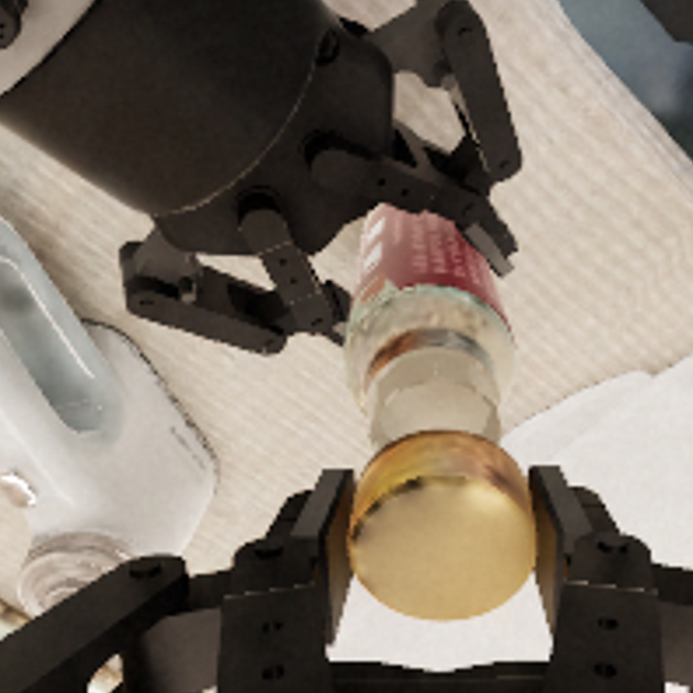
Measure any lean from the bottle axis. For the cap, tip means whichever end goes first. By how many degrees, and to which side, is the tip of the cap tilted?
4° to the right
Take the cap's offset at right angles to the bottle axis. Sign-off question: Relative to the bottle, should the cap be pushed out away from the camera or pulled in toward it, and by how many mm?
In toward the camera, 3.3 mm
